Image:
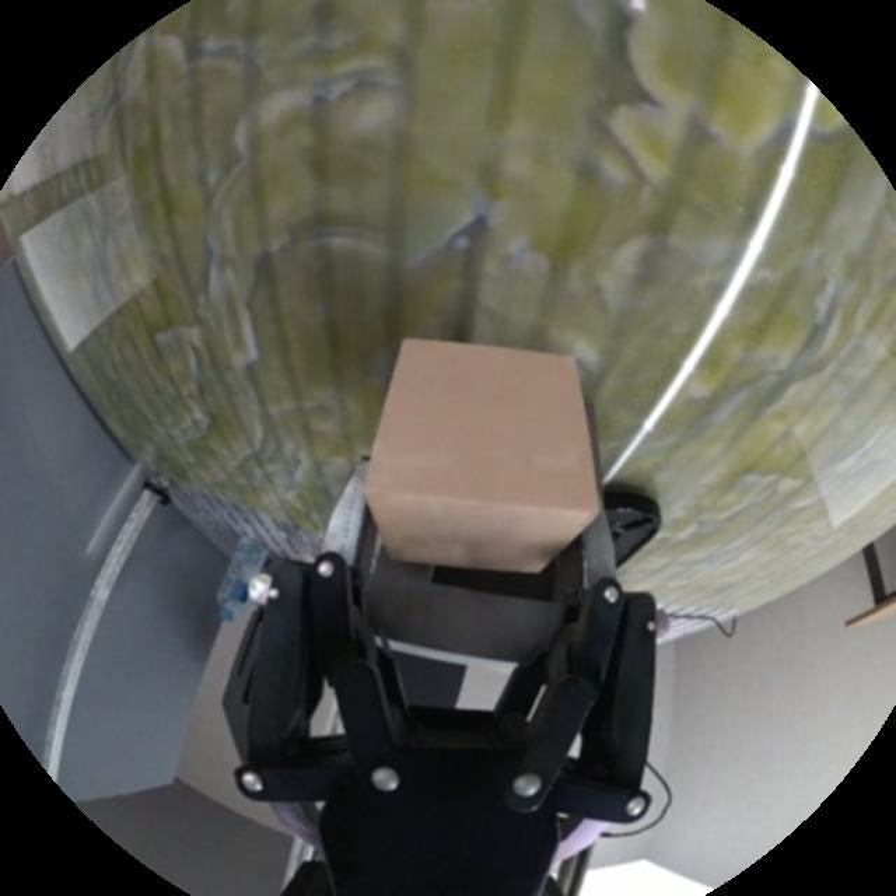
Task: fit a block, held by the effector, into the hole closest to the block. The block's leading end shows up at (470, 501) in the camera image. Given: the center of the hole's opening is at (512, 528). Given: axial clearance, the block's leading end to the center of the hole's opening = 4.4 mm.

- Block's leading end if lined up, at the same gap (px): (514, 523)

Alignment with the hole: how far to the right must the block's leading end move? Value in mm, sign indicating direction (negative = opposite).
+21.3

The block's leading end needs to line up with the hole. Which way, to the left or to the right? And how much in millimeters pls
Right, 21.3 mm

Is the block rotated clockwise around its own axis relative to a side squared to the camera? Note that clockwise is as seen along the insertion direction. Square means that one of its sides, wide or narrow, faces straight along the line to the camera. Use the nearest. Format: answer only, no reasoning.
No
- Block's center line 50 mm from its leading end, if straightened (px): (486, 422)
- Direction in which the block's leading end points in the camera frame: [-0.04, 0.56, 0.83]
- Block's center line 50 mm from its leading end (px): (484, 432)

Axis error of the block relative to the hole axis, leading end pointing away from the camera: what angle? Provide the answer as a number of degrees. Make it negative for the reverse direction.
+4.5

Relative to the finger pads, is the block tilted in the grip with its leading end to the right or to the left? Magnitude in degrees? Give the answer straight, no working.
Right, 0.7°
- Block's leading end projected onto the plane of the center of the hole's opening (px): (469, 506)

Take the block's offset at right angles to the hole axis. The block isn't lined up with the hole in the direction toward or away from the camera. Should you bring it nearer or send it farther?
Nearer

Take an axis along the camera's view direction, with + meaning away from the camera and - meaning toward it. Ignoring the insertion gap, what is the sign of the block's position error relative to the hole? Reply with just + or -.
+

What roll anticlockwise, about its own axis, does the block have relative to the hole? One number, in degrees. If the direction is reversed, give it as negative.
+5.7

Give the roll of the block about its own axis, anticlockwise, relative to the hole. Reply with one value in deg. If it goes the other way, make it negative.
+5.7
